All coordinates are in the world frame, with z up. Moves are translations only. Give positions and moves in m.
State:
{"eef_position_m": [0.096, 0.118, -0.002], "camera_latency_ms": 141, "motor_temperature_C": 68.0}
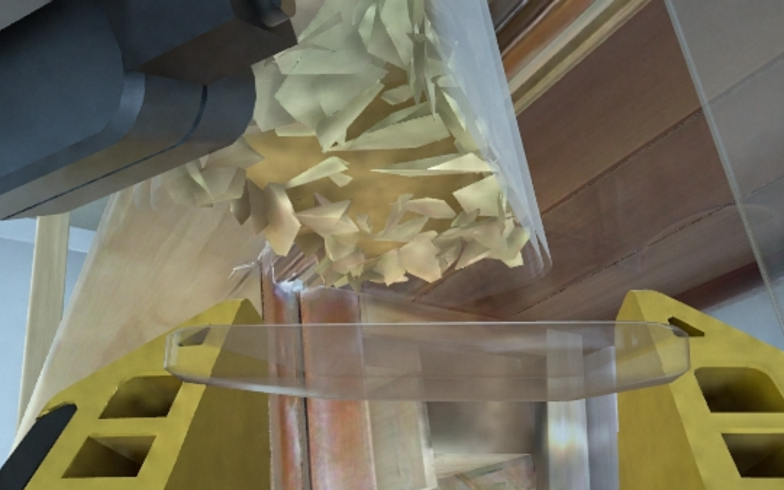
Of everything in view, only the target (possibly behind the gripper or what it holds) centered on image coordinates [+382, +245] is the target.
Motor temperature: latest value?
68.0 C
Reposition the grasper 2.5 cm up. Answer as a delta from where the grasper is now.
[0.000, 0.000, 0.025]
